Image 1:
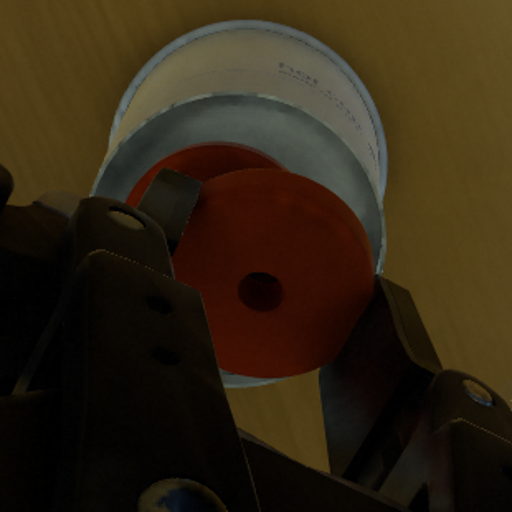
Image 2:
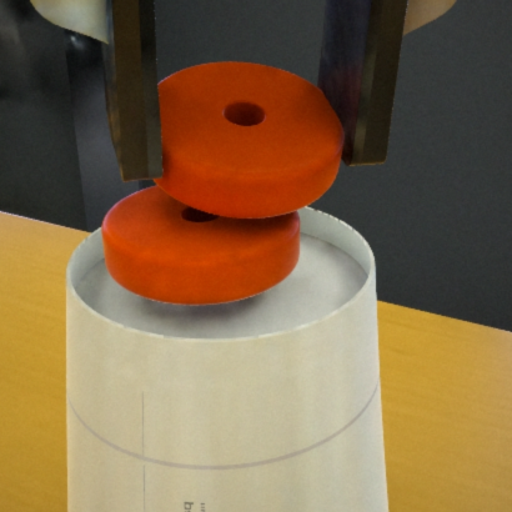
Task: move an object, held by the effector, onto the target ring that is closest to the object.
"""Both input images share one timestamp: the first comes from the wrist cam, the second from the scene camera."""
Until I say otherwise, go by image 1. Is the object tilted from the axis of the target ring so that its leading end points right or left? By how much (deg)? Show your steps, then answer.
Leading end at (267, 261)
10 mm back along its center line: (260, 292)
If it were straight, that would be at (267, 276)
The difference has a component of 7.0 px left
At about 6.07 px/mm, that's 7.0 / 6.07 = 1.2 mm
Its tail end leans asin(1.2 / 10) = 7° that way, so its leading end points right
Answer: 7° right
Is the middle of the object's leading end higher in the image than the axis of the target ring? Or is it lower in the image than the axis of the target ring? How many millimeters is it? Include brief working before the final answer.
Leading end at (267, 261), target ring at (216, 246)
Gap along the axis ≈ 9.0 mm
Pushed straight on, it lands at (267, 249)
Its miss has a component of 3.5 px down in the image
Scale that way ≈ 5.26 px/mm
Offset = 3.5 / 5.26 = 0.7 mm
Answer: 0.7 mm lower
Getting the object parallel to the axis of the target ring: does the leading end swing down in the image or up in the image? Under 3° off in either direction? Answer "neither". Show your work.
Leading end at (267, 261)
10 mm back along its center line: (260, 292)
If it were straight, that would be at (267, 276)
The difference has a component of 16.8 px down in the image
At about 5.87 px/mm, that's 16.8 / 5.87 = 2.9 mm
Its tail end leans asin(2.9 / 10) = 17° that way, so its leading end points up in the image
Answer: down
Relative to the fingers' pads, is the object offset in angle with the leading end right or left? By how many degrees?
0°
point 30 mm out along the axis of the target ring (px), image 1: (205, 292)
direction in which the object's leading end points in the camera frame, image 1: [0.07, -0.44, 0.90]
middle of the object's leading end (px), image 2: (240, 156)
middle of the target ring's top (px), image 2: (201, 212)
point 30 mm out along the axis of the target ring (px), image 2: (193, 52)
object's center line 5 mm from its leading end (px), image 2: (242, 135)
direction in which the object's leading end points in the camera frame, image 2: [-0.10, 0.70, 0.71]
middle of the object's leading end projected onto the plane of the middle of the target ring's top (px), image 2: (241, 200)
